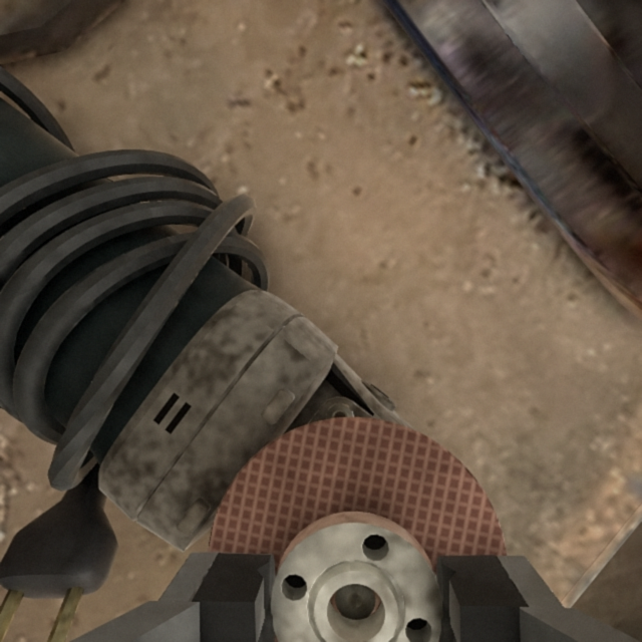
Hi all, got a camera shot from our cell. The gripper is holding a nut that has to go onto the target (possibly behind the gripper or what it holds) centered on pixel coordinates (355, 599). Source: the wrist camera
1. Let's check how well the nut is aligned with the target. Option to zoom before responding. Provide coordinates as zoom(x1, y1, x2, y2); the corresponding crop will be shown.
zoom(210, 352, 500, 642)
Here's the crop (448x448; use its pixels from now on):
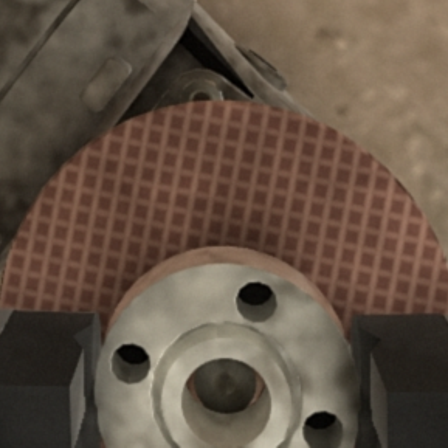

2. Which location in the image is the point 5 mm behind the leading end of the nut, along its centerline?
(226, 397)

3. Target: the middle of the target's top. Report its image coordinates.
(225, 383)

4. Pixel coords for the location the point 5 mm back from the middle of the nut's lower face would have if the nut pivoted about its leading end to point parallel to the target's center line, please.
(225, 397)

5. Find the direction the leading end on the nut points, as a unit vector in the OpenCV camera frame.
[0.06, 0.01, 1.00]

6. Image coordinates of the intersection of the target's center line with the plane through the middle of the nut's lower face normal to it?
(225, 390)

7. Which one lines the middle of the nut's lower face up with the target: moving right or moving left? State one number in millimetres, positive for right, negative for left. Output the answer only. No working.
-0.1

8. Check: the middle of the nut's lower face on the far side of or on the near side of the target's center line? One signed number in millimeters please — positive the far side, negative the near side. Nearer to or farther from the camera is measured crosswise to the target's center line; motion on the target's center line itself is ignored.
-2.2

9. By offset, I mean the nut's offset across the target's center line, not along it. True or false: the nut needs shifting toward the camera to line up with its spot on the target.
False

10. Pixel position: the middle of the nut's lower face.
(225, 371)

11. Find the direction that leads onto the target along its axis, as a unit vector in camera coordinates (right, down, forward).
[0.07, 0.02, 1.00]

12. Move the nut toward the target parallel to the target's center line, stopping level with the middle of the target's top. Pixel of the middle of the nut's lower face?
(225, 365)

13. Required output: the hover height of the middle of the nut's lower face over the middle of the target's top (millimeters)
1.4 mm
